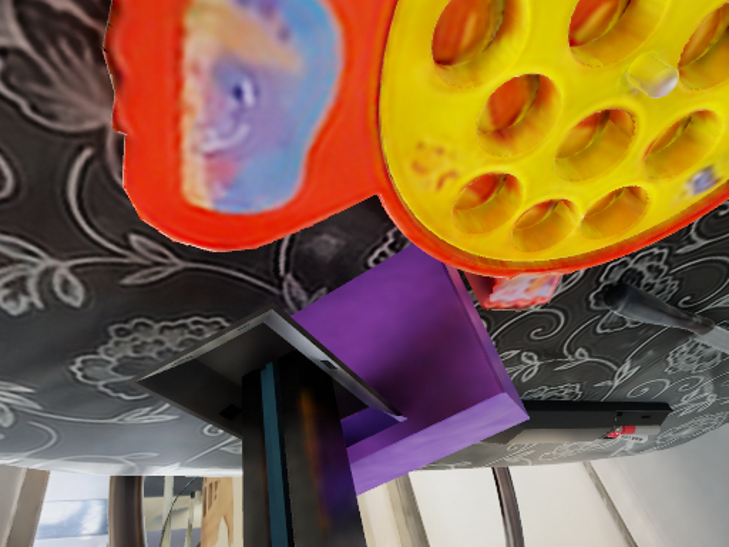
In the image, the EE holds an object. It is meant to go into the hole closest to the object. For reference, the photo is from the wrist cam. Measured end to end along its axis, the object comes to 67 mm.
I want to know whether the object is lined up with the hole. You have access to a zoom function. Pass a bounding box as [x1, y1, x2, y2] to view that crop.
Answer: [80, 127, 500, 547]
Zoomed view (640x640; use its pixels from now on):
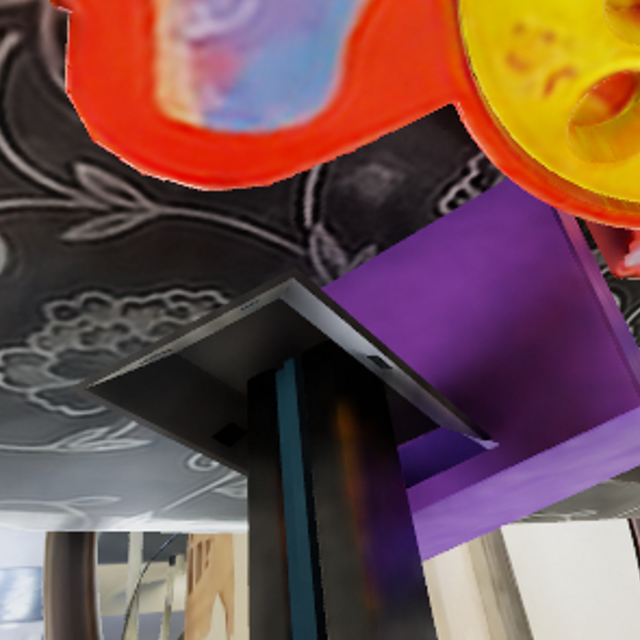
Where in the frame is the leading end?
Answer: (401, 458)
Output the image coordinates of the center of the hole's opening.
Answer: (409, 465)
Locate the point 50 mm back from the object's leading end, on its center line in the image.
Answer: (251, 357)
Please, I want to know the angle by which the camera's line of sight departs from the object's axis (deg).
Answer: 35.8°
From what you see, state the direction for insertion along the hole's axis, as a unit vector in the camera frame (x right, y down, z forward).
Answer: [0.51, 0.50, 0.70]
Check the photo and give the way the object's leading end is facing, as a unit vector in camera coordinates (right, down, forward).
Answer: [0.46, 0.56, 0.69]
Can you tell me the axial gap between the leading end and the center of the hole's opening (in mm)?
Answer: 1.6 mm
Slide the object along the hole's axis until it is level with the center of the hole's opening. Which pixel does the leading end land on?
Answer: (405, 460)
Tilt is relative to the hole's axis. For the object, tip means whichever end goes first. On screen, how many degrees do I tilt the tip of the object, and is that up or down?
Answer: 4.5°, up
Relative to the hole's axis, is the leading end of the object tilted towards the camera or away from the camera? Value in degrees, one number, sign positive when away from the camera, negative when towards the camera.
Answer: 1.2
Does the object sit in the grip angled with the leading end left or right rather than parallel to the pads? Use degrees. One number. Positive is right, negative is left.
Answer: 0.3
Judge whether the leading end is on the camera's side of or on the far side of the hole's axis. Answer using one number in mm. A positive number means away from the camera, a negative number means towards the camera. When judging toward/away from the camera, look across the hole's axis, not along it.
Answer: 1.5
